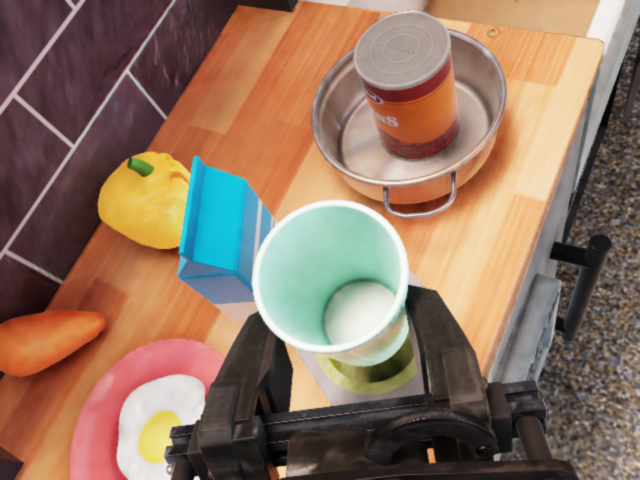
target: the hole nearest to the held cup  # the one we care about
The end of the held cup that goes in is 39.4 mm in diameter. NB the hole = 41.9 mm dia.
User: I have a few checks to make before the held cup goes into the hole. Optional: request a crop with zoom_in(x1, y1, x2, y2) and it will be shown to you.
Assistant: zoom_in(250, 200, 500, 450)
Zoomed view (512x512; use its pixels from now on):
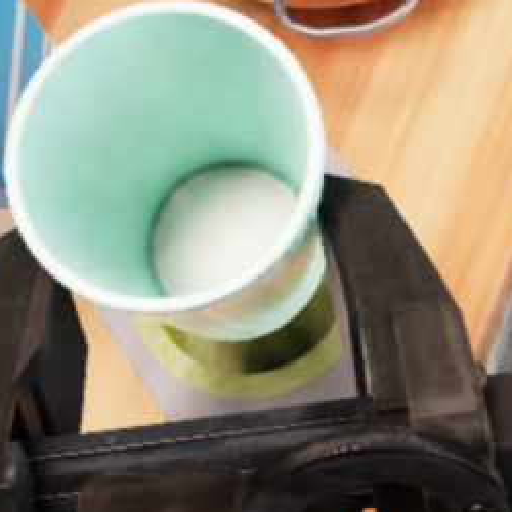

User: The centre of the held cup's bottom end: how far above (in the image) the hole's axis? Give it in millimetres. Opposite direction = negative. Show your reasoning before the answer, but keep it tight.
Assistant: Lower end at (232, 246), hole at (247, 272)
Gap along the axis ≈ 15.8 mm
Pushed straight in, it lands at (249, 269)
Its miss has a component of 3.0 px up in the image
Scale that way ≈ 4.65 px/mm
Offset = 3.0 / 4.65 = 0.6 mm
Answer: +0.6

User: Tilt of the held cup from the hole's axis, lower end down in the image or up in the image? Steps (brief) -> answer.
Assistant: Lower end at (232, 246)
50 mm back along its center line: (181, 178)
If it were straight, that would be at (165, 149)
The difference has a component of 30.0 px down in the image
At about 5.82 px/mm, that's 30.0 / 5.82 = 5.2 mm
Its back end leans asin(5.2 / 50) = 6° that way, so its lower end points up in the image
Answer: up

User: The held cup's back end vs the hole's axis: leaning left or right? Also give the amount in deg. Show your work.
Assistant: Lower end at (232, 246)
50 mm back along its center line: (181, 178)
If it were straight, that would be at (165, 149)
The difference has a component of 14.8 px right
At about 6.12 px/mm, that's 14.8 / 6.12 = 2.4 mm
Its back end leans asin(2.4 / 50) = 3° that way, so its lower end points left
Answer: right, 3 deg
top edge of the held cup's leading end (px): (228, 156)
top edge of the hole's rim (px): (243, 179)
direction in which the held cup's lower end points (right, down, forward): [0.23, 0.34, 0.91]
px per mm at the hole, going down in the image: 4.7
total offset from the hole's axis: 0.8 mm
